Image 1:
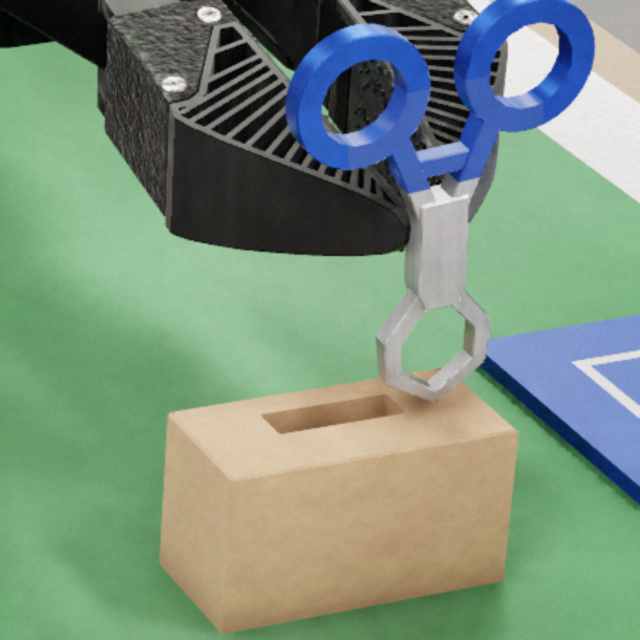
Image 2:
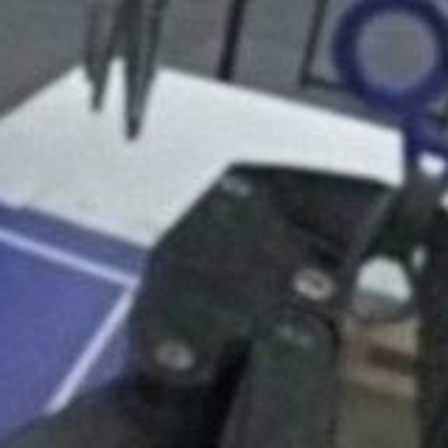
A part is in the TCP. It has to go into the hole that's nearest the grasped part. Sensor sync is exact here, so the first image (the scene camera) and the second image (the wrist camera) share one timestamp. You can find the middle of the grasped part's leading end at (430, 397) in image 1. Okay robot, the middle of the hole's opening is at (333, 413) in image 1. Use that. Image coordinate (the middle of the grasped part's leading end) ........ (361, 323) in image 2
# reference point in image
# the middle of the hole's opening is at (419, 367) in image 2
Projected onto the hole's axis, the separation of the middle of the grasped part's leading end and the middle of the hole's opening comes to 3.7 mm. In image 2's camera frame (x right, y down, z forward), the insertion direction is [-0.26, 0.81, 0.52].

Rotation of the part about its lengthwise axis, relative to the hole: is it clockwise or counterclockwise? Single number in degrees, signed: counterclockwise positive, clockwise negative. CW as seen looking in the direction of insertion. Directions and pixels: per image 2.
0

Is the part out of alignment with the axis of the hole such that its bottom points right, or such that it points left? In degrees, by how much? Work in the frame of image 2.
Left, 5°
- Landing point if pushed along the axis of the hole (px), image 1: (429, 414)
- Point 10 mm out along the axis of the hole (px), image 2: (431, 340)

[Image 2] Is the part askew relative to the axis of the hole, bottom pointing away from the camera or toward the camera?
Toward

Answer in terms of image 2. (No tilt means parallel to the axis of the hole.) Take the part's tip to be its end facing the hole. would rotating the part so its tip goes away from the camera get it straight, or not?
yes

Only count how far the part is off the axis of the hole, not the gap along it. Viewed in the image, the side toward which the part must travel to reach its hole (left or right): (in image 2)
Right
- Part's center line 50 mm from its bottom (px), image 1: (438, 169)

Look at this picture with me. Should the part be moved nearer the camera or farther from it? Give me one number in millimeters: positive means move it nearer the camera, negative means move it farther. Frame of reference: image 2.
+4.3 mm

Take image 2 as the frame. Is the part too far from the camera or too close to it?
Too far from the camera, by 4.3 mm.
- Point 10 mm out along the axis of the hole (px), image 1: (337, 367)
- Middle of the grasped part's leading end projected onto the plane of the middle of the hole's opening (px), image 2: (358, 333)
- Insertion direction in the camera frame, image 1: [-0.04, 0.89, 0.45]
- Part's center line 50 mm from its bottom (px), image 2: (437, 156)
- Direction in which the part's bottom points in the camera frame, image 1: [0.02, 0.84, 0.54]

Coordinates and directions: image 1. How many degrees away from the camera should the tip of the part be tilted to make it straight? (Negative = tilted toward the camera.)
-6°

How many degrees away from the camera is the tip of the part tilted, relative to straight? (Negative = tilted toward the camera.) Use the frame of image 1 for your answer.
6°
